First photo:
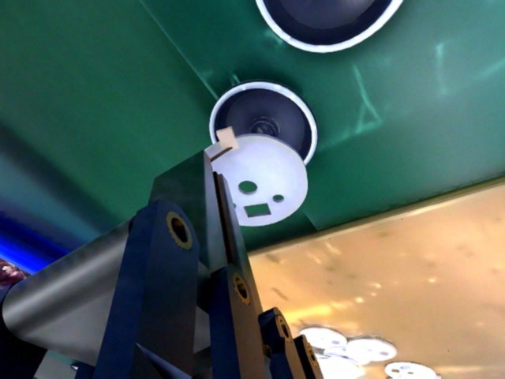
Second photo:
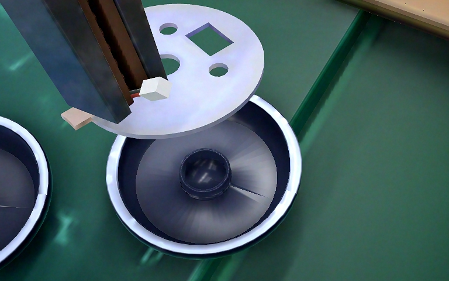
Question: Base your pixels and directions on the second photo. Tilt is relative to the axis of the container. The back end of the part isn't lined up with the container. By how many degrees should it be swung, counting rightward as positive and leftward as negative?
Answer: -2.6°
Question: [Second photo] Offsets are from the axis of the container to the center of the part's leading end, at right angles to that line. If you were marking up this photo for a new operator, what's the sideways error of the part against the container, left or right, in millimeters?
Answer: Left, 6.3 mm
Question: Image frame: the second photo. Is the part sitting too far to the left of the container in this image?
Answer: Yes
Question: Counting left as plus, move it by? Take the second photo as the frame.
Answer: -6.3 mm
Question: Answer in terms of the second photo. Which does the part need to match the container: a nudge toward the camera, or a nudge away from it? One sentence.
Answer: It needs a nudge toward the camera.
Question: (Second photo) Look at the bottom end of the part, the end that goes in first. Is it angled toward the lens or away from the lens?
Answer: toward
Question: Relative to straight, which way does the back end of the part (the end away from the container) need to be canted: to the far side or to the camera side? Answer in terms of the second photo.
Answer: Camera side
